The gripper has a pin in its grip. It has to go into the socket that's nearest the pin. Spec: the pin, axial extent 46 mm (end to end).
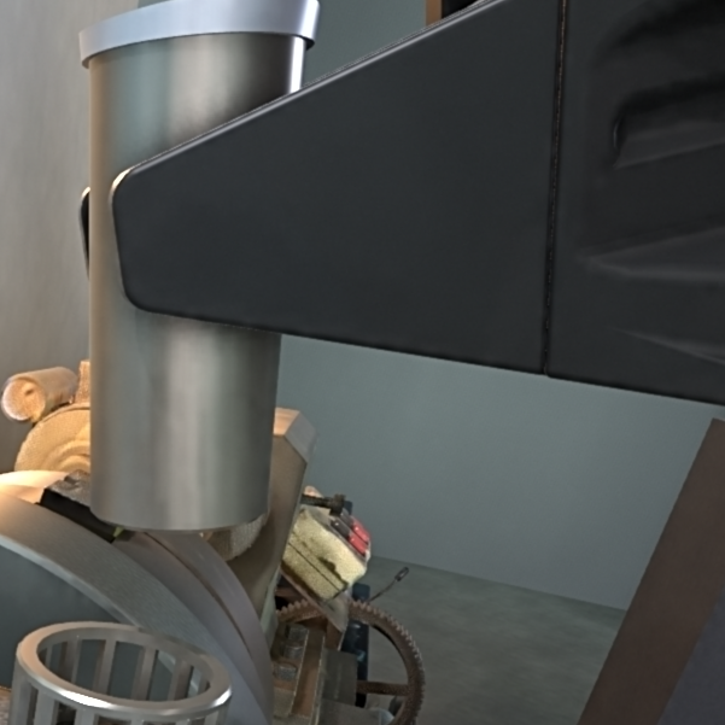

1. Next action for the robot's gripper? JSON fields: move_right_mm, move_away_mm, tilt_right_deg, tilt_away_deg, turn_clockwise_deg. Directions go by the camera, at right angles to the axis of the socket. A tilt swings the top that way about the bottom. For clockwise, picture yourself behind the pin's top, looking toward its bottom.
{"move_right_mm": -2.5, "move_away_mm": -8.7, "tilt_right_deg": 9, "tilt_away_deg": 2, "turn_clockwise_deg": 0}
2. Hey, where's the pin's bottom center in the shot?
(177, 510)
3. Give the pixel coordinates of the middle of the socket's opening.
(124, 661)
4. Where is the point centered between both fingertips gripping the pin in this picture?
(101, 257)
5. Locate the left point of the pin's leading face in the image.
(90, 510)
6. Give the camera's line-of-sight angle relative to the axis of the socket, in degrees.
67.8°
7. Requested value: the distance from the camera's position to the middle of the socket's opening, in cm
10.6 cm
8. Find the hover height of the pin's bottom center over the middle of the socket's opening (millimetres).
15.9 mm
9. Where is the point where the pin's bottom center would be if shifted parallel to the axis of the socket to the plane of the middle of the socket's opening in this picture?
(151, 639)
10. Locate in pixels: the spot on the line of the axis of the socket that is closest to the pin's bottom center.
(150, 525)
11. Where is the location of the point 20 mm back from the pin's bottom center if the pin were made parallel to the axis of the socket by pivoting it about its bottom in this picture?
(215, 322)
